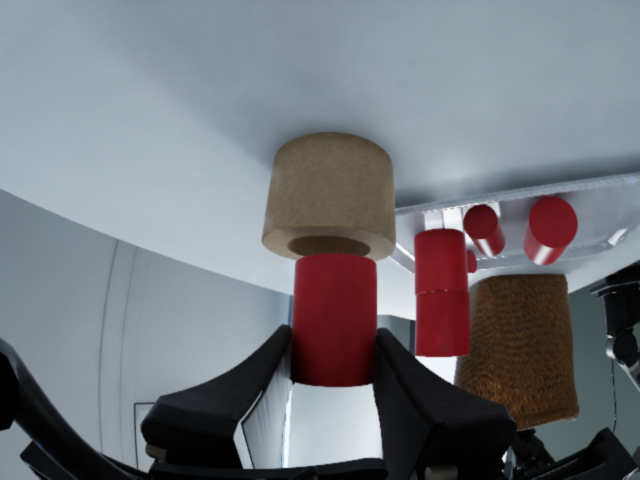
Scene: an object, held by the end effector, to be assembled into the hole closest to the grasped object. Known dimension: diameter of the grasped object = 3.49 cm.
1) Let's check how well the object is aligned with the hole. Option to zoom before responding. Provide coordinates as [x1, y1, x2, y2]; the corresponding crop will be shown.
[240, 150, 490, 400]
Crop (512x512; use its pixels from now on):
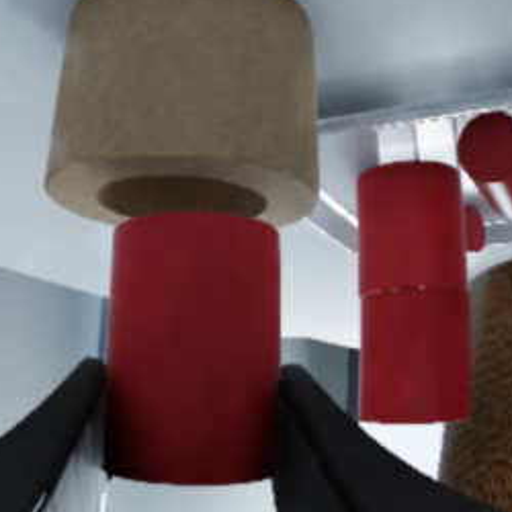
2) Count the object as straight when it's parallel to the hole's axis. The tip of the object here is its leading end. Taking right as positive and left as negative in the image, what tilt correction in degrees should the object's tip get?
2°
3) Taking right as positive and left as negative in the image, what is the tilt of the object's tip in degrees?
-2°
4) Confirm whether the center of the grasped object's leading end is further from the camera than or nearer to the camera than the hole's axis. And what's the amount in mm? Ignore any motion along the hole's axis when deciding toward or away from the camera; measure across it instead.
13 mm nearer
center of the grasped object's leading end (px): [196, 235]
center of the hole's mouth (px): [181, 203]
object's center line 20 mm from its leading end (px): [194, 330]
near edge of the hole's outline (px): [181, 175]
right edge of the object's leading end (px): [278, 236]
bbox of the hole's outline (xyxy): [95, 175, 267, 225]
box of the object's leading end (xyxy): [112, 210, 279, 253]
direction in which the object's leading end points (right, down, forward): [0.03, -0.94, 0.33]
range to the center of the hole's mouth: 13.9 cm
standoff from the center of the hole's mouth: 10 mm
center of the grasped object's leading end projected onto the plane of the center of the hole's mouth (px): [198, 187]
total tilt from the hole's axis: 2°
